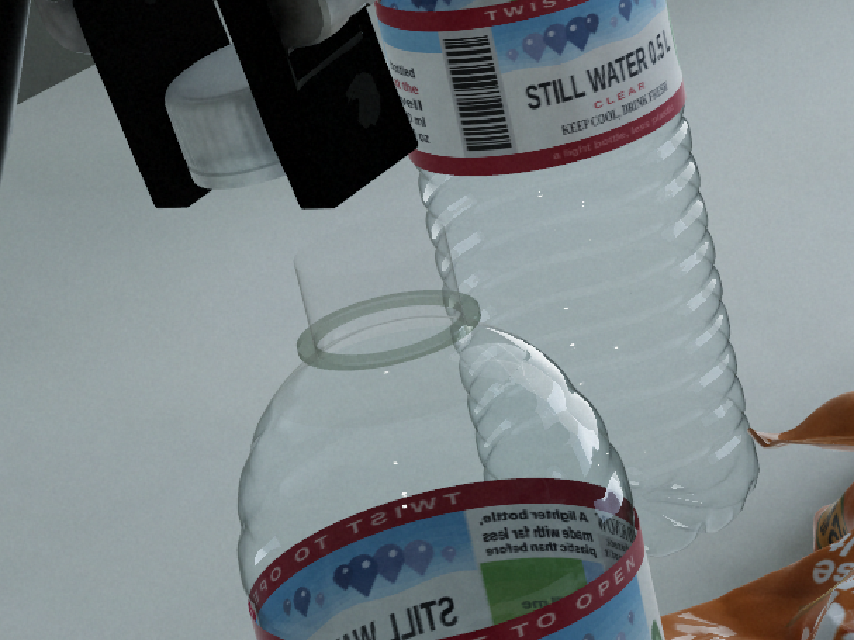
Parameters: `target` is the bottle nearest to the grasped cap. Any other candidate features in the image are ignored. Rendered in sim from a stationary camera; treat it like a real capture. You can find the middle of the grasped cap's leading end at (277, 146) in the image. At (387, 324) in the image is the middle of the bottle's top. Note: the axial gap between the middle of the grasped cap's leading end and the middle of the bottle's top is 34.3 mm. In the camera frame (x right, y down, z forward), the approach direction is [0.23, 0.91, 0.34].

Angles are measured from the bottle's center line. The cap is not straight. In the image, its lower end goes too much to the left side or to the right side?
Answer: right
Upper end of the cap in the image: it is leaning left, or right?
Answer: left
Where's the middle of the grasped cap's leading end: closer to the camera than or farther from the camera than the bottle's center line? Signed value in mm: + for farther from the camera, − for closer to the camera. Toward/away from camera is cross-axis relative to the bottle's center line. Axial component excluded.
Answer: -4.8
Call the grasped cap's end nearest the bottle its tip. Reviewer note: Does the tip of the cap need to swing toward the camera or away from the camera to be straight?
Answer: The tip needs to swing 1.7° toward the camera.
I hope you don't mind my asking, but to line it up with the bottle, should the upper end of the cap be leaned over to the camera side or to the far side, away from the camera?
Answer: Far side
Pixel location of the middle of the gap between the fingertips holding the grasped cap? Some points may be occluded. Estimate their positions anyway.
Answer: (284, 183)
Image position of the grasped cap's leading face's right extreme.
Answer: (362, 115)
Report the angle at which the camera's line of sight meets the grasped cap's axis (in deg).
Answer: 71.3
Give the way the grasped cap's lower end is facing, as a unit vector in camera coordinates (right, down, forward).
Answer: [0.35, 0.87, 0.36]
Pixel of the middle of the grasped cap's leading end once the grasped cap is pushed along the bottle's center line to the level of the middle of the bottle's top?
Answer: (324, 349)
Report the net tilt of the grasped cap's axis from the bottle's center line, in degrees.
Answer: 7.4
